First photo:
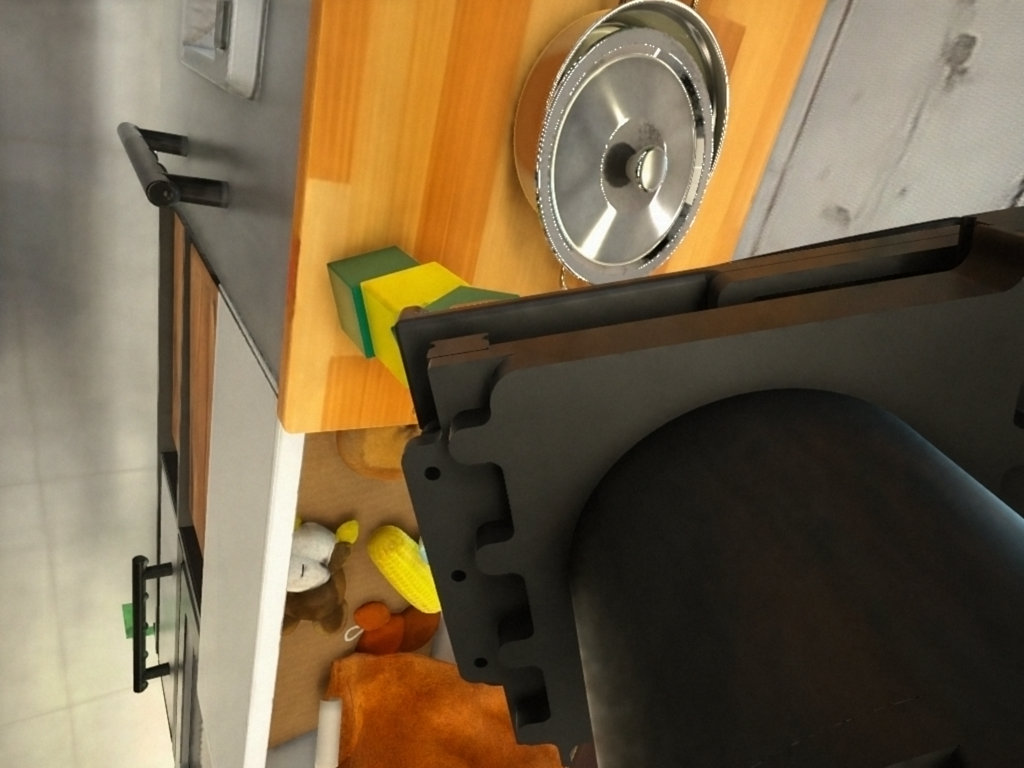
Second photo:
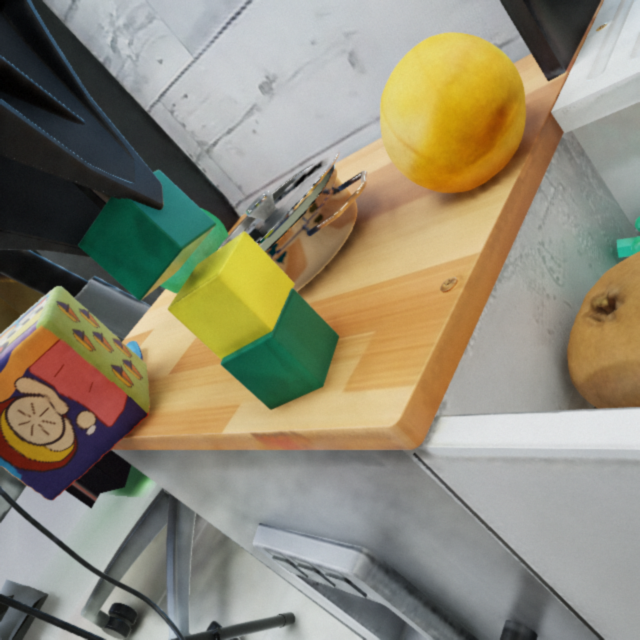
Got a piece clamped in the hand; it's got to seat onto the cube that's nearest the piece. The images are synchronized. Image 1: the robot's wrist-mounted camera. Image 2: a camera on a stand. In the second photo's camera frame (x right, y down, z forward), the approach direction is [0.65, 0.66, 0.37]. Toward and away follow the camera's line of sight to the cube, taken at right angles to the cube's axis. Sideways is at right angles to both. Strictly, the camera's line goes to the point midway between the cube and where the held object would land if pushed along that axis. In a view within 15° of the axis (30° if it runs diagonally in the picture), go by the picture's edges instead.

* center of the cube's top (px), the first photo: (440, 339)
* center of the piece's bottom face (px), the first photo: (441, 344)
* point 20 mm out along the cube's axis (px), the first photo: (469, 364)
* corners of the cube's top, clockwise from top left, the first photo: (392, 312), (475, 286), (482, 362), (406, 390)
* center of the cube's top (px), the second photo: (205, 269)
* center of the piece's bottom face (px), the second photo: (179, 262)
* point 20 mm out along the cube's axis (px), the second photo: (165, 230)
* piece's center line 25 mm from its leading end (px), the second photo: (127, 214)
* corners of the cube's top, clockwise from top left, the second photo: (196, 263), (244, 229), (216, 275), (165, 310)
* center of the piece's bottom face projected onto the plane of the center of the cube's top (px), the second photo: (196, 278)
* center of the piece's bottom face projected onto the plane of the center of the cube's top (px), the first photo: (429, 334)
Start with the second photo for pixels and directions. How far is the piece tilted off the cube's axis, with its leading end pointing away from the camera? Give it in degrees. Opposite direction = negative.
-15
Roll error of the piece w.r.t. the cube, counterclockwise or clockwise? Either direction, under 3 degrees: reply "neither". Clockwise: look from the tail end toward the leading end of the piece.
counterclockwise
